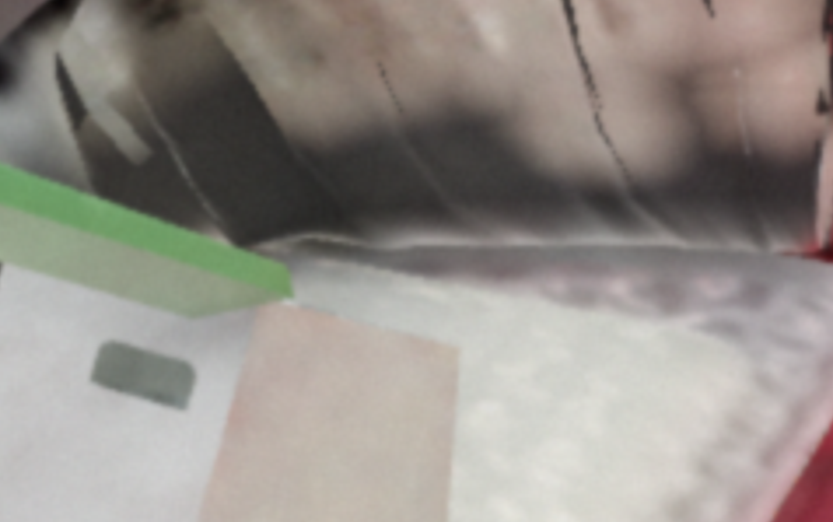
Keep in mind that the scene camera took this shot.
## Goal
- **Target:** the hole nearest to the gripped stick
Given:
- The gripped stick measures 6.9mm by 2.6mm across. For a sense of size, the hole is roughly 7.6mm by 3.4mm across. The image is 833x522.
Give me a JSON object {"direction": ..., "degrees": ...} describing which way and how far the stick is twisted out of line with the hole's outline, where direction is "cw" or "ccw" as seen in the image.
{"direction": "ccw", "degrees": 28}
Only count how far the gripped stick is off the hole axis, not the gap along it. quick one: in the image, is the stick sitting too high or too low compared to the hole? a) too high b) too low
a
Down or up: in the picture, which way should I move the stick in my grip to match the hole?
down
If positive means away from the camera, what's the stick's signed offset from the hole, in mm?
-6.6 mm
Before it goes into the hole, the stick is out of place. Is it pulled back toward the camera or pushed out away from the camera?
Pulled back
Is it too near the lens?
Yes
